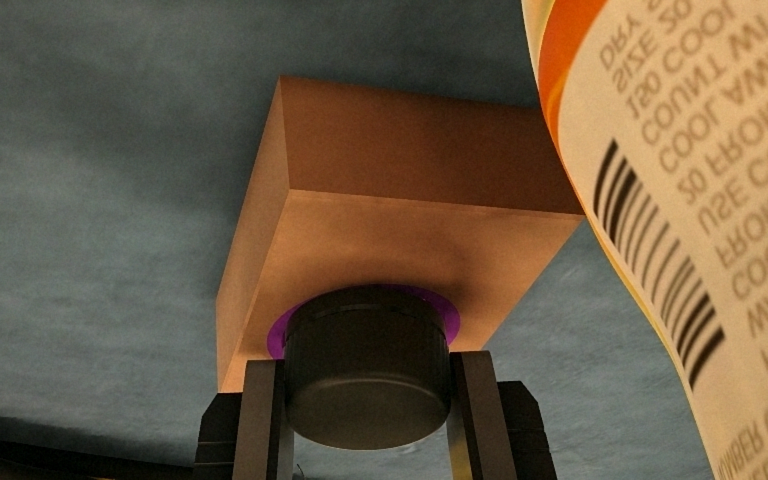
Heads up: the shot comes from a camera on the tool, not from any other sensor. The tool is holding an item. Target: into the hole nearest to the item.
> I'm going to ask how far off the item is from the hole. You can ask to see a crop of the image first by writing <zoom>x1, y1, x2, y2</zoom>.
<zoom>190, 140, 530, 480</zoom>
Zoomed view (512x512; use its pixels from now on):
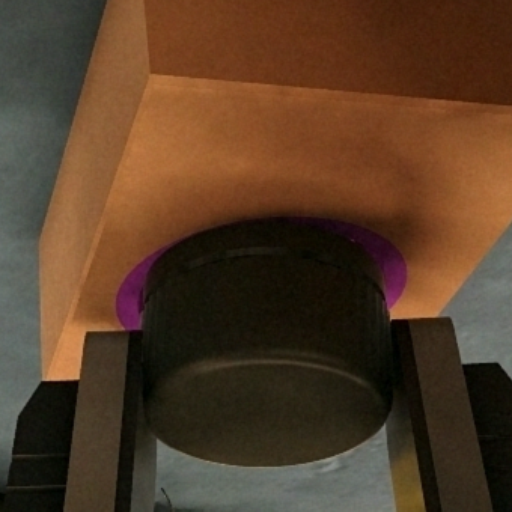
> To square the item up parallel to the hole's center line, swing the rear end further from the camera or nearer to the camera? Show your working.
If it were straight, the item would be seen about 61° from end-on
It's seen about 58° from end-on
Its rear end leans 61 - 58 = 3° nearer to the camera, so its leading end points further from the camera
Answer: further
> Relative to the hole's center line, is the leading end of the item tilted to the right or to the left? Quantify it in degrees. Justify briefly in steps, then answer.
Leading end at [264, 288]
10 mm back along its center line: [265, 361]
If it were straight, that would be at [274, 363]
The difference has a component of 9.0 px to the left
At about 8.63 px/mm, that's 9.0 / 8.63 = 1.0 mm
Its rear end leans asin(1.0 / 10) = 6° that way, so its leading end points to the right
Answer: 6° right
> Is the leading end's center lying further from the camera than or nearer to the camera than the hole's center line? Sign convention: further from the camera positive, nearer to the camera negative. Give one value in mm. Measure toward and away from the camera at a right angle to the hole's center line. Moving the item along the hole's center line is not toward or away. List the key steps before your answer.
Leading end at [264, 288], hole at [262, 295]
Gap along the axis ≈ 2.1 mm
Pushed straight in, it lands at [262, 273]
Its miss has a component of 22.4 px nearer to the camera
Scale that way ≈ 3.95 px/mm
Offset = 22.4 / 3.95 = 5.7 mm
Answer: -5.7
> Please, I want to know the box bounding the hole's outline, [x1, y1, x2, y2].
[137, 229, 385, 353]
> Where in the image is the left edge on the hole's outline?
[138, 313]
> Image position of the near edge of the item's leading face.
[256, 219]
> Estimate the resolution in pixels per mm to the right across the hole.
8.0
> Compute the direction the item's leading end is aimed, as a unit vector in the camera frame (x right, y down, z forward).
[-0.02, -0.79, 0.62]
